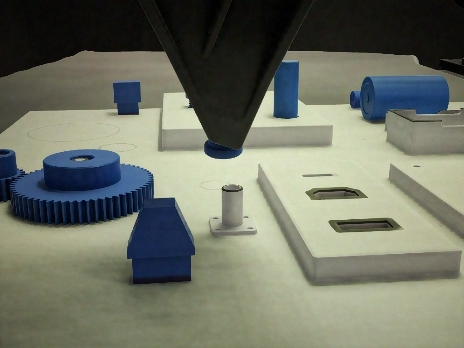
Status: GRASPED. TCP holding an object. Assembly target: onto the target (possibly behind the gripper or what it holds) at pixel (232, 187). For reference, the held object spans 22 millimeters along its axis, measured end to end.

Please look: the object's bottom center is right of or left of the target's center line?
Left

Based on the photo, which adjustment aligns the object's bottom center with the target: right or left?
Right

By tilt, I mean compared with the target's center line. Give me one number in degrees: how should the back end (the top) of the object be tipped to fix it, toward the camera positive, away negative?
-10°

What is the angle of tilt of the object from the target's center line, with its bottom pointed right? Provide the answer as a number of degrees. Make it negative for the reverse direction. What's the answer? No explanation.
0
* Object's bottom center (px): x=223, y=151
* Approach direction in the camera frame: [0.00, 0.96, 0.28]
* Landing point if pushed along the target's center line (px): x=223, y=188
